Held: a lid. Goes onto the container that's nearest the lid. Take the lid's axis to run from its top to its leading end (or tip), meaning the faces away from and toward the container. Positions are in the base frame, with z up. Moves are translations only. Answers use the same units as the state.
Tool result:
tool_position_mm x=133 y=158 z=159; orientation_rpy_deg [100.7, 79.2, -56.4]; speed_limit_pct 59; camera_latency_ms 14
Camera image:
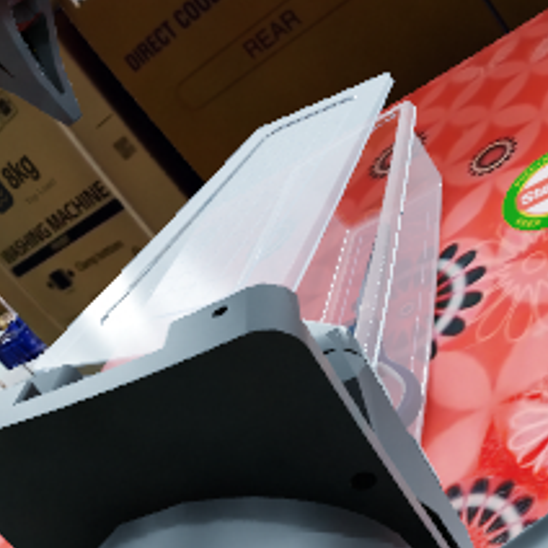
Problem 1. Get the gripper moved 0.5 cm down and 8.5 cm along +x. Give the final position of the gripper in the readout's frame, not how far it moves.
x=218 y=158 z=154
